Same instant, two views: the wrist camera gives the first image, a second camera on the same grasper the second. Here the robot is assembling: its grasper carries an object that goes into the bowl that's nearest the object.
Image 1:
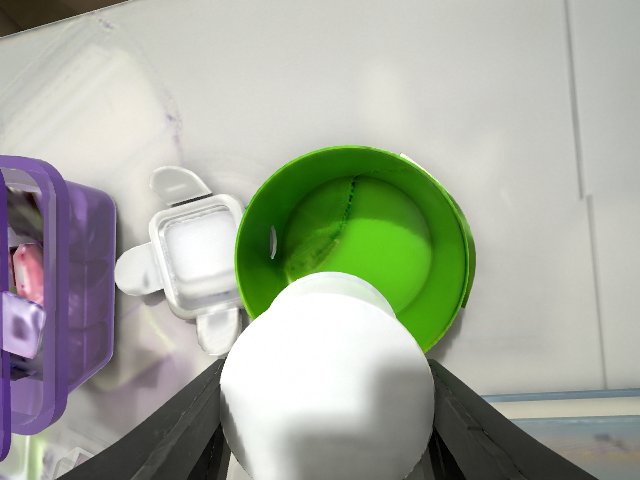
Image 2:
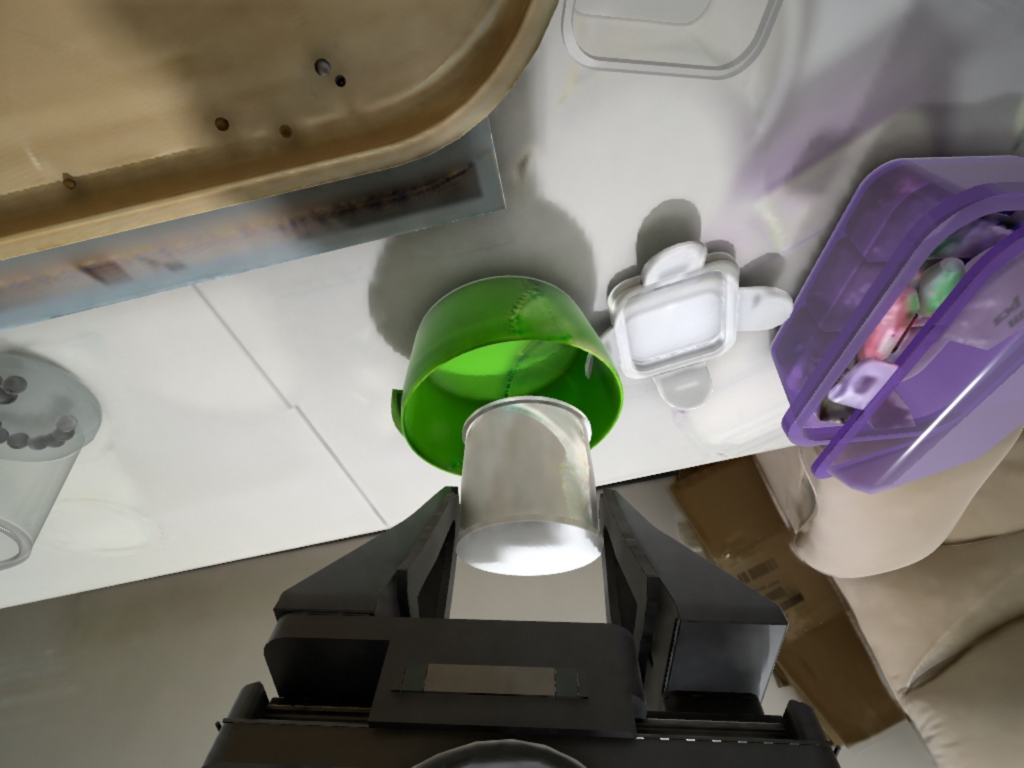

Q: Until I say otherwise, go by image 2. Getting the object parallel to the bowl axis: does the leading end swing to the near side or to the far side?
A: far side
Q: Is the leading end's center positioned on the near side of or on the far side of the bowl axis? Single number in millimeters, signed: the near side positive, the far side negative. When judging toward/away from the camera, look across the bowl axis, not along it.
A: +23.2
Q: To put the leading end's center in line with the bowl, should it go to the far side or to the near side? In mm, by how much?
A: far side, 23.2 mm
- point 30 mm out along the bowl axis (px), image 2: (524, 477)
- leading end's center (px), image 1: (330, 339)
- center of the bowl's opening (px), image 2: (514, 419)
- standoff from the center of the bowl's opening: 25.4 mm
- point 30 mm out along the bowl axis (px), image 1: (334, 277)
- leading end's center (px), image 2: (526, 433)
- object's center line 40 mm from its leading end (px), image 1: (326, 390)
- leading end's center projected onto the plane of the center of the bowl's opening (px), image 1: (339, 318)
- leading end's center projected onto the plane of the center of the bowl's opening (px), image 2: (517, 384)
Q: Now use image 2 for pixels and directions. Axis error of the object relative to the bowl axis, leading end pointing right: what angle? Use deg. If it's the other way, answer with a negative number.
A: +7.8
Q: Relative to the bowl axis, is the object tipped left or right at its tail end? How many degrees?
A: left, 7.8 degrees
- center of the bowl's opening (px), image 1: (344, 264)
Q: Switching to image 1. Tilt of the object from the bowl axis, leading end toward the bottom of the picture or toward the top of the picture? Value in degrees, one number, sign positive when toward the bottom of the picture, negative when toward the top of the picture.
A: +3.4
